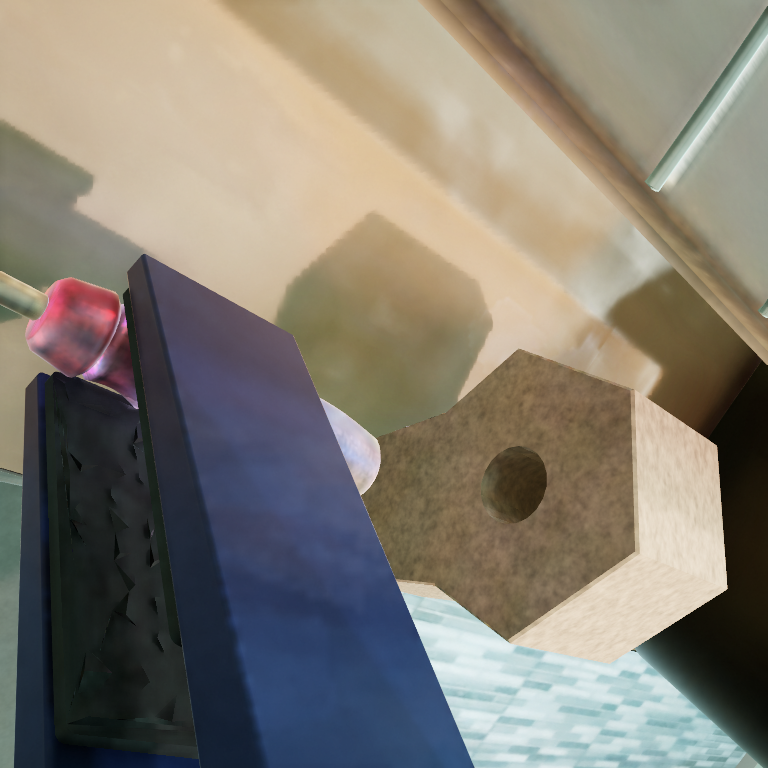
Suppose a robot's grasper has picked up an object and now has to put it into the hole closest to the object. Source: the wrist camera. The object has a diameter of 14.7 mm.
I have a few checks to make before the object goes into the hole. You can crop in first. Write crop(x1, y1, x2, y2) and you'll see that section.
crop(240, 360, 580, 700)
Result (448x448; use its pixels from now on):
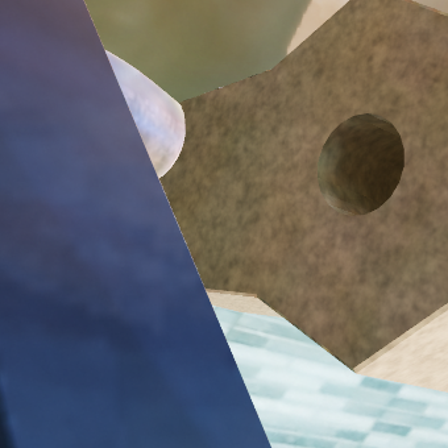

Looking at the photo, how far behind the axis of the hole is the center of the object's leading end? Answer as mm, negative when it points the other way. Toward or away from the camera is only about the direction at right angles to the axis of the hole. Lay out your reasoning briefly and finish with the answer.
Leading end at [158, 145], hole at [359, 163]
Gap along the axis ≈ 33.9 mm
Pushed straight in, it lands at [317, 203]
Its miss has a component of 25.4 px away from the viewer
Scale that way ≈ 5.3 px/mm
Offset = 25.4 / 5.3 = 4.8 mm
So: 4.8

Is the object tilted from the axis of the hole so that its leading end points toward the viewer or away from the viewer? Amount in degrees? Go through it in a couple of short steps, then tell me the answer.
Leading end at [158, 145]
10 mm back along its center line: [99, 115]
If it were straight, that would be at [100, 123]
The difference has a component of 4.1 px away from the viewer
At about 4.95 px/mm, that's 4.1 / 4.95 = 0.8 mm
Its back end leans asin(0.8 / 10) = 5° that way, so its leading end points toward the viewer
So: 5 deg toward

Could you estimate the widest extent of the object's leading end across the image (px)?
95

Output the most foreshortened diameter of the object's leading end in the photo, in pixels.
56

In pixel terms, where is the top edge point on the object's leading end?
[178, 101]

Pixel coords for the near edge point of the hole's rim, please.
[400, 179]

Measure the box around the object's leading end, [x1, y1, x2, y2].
[125, 101, 192, 190]

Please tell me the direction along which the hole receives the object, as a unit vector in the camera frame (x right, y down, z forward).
[0.69, 0.33, 0.65]

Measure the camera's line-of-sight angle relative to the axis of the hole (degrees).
38

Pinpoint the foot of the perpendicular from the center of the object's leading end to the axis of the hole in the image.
[203, 97]
